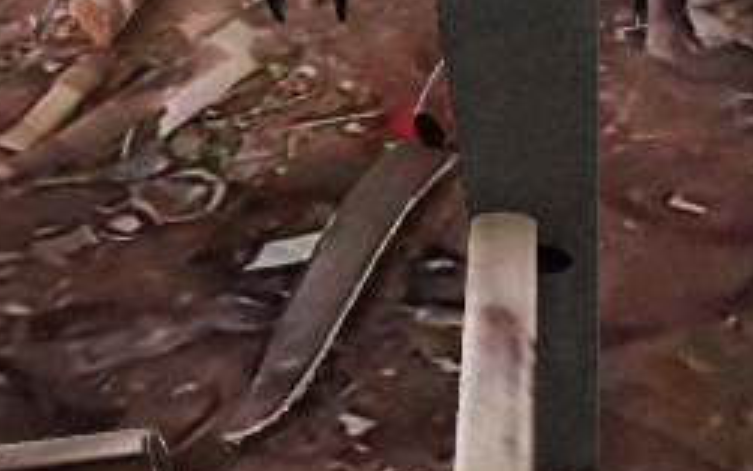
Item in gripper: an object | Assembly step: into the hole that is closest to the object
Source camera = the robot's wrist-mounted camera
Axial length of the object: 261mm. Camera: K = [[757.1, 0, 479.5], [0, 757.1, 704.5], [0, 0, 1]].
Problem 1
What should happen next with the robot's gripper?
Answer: Shift the object 7.5 mm right and 9.3 mm to the far side. Then guide it straight in.
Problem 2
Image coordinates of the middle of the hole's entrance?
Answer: (536, 259)
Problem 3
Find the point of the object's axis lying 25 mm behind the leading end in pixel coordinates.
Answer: (500, 299)
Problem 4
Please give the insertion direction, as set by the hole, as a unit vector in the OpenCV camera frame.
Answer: [0.03, -0.90, 0.44]
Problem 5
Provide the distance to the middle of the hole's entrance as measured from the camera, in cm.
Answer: 19.9 cm
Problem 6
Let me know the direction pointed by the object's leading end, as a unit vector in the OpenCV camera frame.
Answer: [0.03, -0.90, 0.44]
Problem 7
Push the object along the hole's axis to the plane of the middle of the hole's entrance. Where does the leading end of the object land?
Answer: (503, 218)
